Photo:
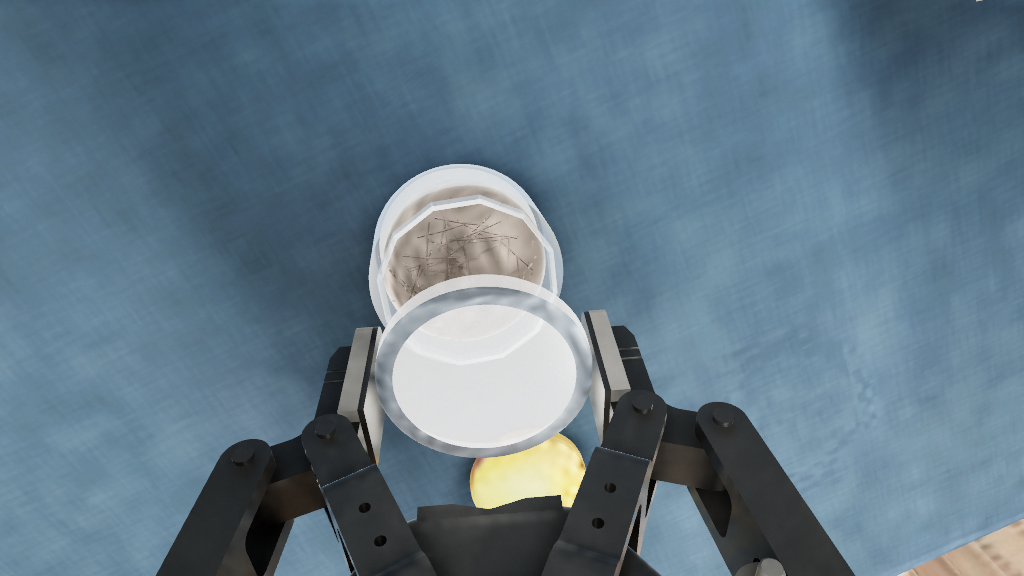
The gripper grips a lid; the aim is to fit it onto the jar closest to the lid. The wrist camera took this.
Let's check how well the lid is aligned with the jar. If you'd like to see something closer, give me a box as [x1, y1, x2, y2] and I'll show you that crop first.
[330, 130, 750, 550]
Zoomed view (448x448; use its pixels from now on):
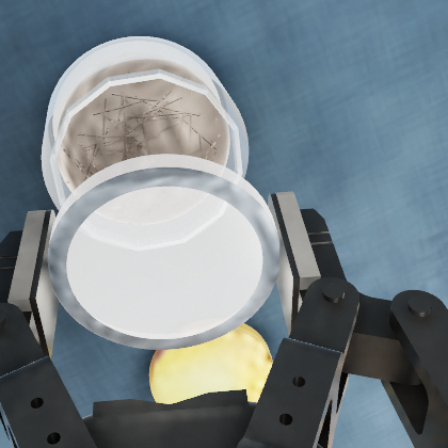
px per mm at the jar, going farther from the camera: 3.2
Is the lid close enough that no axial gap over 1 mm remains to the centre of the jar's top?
no
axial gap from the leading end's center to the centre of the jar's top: 18.1 mm
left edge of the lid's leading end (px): [53, 269]
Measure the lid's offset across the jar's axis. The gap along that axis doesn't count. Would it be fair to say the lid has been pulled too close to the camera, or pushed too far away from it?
pushed
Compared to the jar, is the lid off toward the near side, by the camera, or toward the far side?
Toward the far side, 17.4 mm.
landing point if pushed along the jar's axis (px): [157, 220]
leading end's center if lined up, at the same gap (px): [155, 195]
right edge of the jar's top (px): [243, 146]
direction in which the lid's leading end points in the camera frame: [-0.07, -0.52, 0.85]
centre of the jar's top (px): [148, 167]
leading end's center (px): [164, 251]
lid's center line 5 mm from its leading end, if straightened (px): [166, 261]
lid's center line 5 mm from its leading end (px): [165, 263]
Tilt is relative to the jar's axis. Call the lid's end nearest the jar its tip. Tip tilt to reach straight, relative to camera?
7° away from the camera.
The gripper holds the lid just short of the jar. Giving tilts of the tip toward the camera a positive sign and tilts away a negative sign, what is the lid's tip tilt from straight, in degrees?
+7°
